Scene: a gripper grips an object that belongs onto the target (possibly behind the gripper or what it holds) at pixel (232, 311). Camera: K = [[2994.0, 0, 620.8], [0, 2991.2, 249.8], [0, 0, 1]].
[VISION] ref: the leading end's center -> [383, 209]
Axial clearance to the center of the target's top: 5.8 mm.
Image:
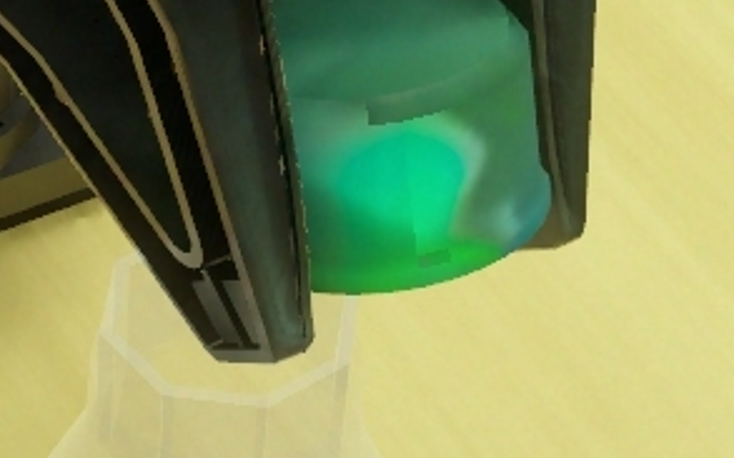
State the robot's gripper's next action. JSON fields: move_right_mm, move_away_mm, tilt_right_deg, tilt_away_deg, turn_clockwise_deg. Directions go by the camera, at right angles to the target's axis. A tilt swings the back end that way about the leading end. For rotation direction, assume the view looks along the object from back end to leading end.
{"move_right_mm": -13.3, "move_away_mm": -9.7, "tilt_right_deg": 11, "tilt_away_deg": -15, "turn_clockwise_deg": 0}

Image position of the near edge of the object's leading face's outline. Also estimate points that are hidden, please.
[370, 294]

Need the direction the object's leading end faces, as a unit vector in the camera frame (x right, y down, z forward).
[0.07, 0.87, 0.49]

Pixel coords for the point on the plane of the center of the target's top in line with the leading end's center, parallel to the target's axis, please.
[379, 252]
